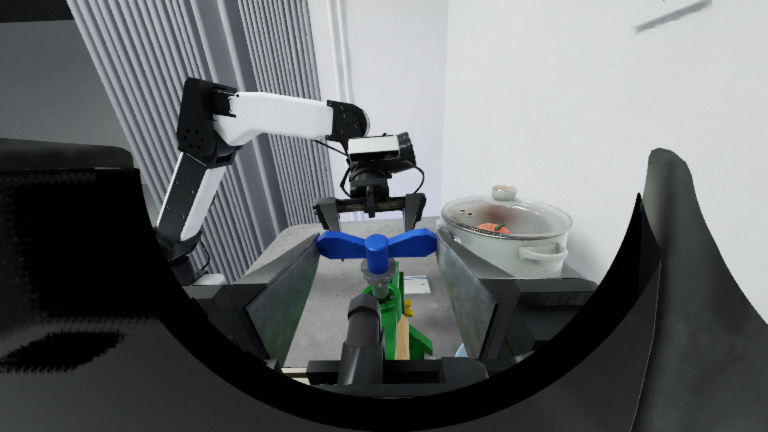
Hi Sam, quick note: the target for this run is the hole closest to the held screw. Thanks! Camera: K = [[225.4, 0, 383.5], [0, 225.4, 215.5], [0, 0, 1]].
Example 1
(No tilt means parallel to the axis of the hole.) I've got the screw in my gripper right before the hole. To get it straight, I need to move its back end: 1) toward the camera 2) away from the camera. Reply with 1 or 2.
2

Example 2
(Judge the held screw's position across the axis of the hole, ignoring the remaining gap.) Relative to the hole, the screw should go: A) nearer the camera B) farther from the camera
B

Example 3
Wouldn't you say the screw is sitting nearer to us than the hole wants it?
Yes

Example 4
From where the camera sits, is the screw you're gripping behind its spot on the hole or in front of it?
In front
